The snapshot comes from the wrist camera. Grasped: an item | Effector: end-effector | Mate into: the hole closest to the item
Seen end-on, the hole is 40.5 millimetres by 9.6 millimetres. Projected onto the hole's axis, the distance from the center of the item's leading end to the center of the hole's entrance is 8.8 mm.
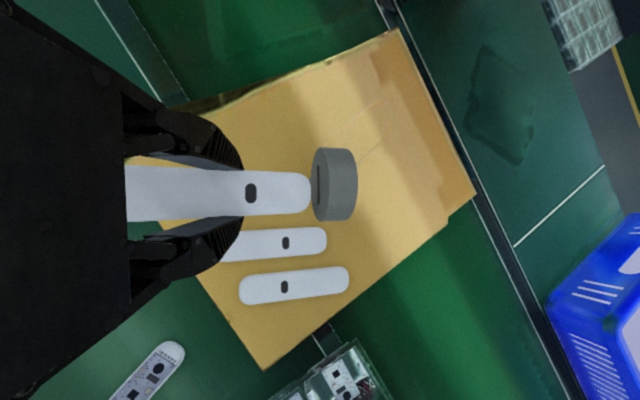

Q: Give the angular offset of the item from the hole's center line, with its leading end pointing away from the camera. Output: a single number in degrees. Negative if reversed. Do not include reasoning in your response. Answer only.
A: 15
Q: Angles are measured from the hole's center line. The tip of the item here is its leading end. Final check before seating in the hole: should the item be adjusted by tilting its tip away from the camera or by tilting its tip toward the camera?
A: It should be adjusted by tilting its tip 15° toward the camera.
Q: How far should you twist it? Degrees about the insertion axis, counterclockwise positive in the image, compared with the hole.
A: +6
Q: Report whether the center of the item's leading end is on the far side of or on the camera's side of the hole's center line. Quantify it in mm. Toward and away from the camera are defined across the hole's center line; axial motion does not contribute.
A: Hard to tell from this view: somewhere between 9.0 mm to the camera's side and 8.0 mm to the far side. A closer look or another angle would help.
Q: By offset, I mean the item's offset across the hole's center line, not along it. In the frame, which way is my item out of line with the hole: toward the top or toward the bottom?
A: bottom
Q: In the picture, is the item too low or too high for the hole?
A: It's too low in the picture.
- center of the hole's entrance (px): [318, 184]
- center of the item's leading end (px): [310, 192]
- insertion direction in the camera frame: [0.97, -0.01, 0.26]
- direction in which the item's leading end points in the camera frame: [0.86, -0.02, 0.51]
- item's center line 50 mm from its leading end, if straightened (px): [258, 193]
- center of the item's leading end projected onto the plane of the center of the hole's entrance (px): [319, 192]
